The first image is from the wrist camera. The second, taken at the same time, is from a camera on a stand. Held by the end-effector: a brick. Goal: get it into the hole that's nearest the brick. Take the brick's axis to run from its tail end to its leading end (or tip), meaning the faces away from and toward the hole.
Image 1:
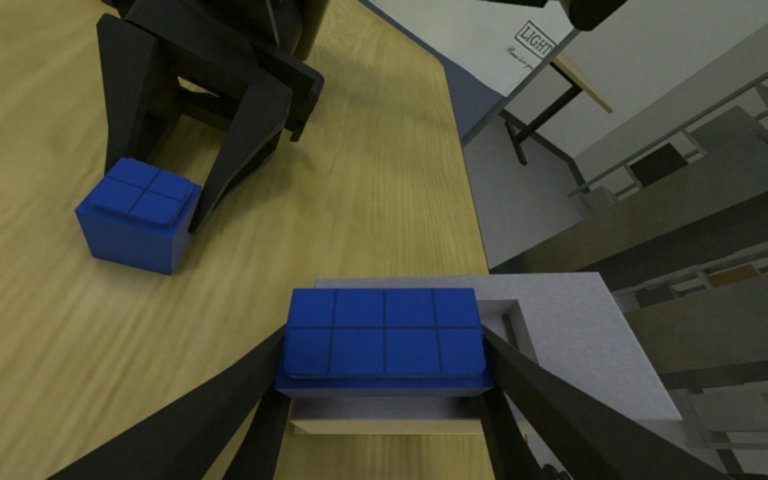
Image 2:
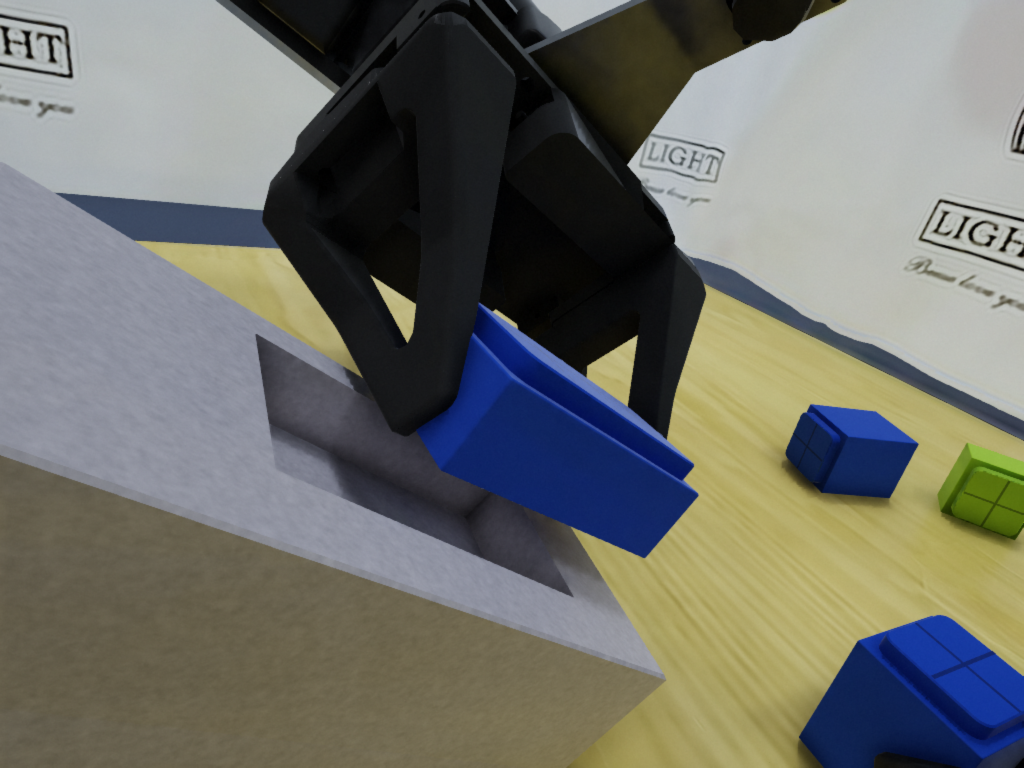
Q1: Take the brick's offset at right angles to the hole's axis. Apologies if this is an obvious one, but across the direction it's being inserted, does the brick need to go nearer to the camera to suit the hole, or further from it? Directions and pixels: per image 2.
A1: nearer
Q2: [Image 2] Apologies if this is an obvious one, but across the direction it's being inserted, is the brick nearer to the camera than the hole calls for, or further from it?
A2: further
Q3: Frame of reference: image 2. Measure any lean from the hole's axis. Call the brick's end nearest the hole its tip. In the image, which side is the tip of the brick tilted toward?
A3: Right
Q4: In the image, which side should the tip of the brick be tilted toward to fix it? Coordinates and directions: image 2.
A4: Left
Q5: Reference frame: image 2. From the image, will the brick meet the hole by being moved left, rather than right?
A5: Yes
